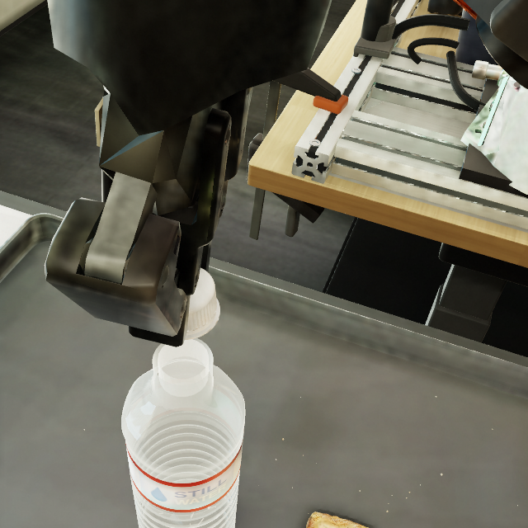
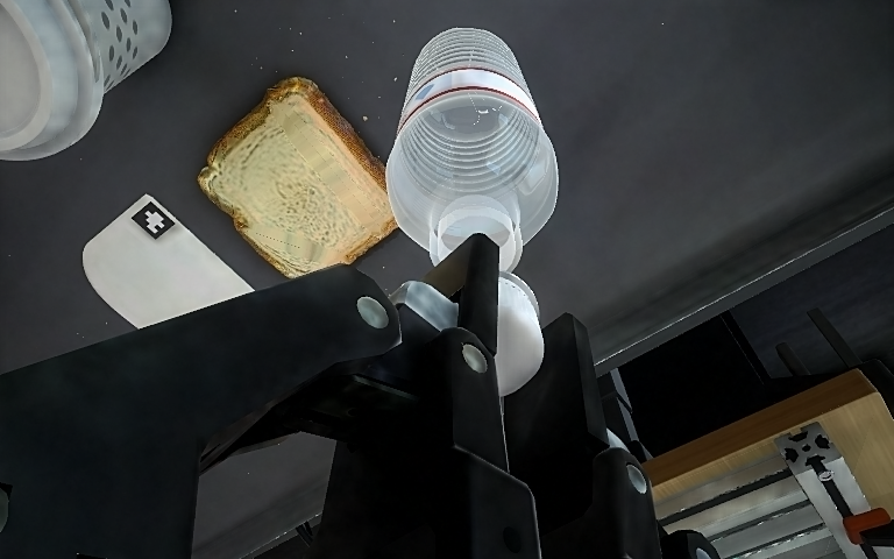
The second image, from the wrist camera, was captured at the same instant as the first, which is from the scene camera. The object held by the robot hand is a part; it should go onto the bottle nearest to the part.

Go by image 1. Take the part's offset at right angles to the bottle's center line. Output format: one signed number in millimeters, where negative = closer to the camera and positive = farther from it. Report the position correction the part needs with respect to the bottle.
-1
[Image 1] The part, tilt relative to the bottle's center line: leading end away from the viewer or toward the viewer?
Away
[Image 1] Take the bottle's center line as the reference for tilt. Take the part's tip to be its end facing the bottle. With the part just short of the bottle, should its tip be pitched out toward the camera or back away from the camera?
Out toward the camera
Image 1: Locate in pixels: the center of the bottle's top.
(183, 357)
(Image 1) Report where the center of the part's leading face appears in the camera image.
(186, 313)
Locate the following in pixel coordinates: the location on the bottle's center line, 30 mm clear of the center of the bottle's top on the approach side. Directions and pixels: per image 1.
(182, 312)
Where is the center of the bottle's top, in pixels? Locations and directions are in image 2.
(476, 250)
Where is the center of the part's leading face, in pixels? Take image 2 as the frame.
(482, 316)
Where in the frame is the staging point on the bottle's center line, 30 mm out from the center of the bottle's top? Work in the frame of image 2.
(481, 314)
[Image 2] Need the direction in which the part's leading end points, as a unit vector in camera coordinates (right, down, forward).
[-0.01, -0.45, 0.89]
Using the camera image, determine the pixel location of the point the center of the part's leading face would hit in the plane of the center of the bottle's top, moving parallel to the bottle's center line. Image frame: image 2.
(477, 257)
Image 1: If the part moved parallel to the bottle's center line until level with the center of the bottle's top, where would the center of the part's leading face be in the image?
(187, 355)
